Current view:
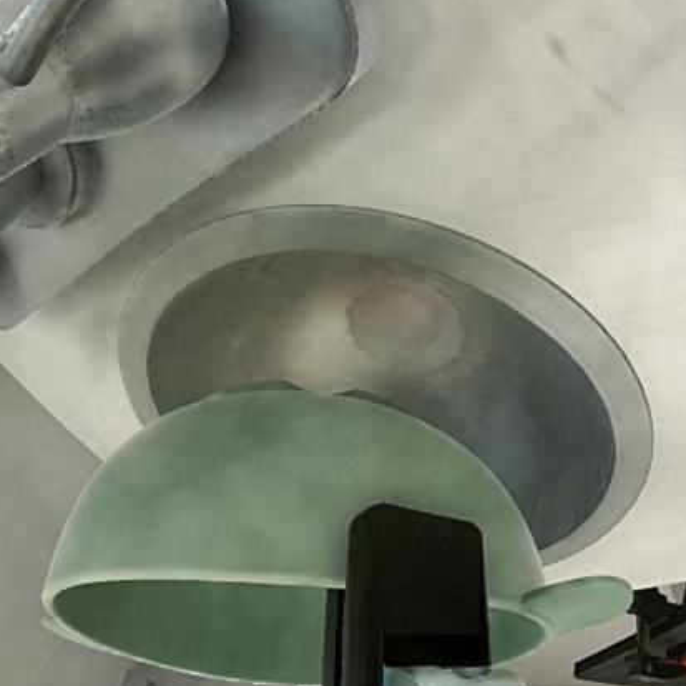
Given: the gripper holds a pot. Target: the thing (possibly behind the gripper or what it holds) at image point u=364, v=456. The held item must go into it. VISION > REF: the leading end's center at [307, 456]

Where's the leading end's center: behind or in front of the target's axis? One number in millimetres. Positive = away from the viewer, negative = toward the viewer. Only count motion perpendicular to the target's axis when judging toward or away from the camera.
-6
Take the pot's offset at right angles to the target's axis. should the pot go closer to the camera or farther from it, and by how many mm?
farther from the camera, 6 mm
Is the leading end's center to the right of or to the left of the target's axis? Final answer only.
left
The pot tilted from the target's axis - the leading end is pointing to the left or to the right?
left
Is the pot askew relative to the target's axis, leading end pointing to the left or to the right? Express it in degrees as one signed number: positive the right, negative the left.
-14
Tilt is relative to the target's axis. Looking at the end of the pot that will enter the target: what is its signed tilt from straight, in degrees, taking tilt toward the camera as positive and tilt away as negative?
3°
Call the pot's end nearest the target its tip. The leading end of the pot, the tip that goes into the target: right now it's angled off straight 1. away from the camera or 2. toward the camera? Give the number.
2
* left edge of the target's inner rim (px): [144, 371]
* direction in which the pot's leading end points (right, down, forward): [-0.07, -0.75, 0.65]
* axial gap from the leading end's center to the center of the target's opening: 11 mm
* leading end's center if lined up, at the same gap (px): [355, 485]
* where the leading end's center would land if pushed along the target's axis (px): [318, 427]
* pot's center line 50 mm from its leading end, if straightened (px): [247, 620]
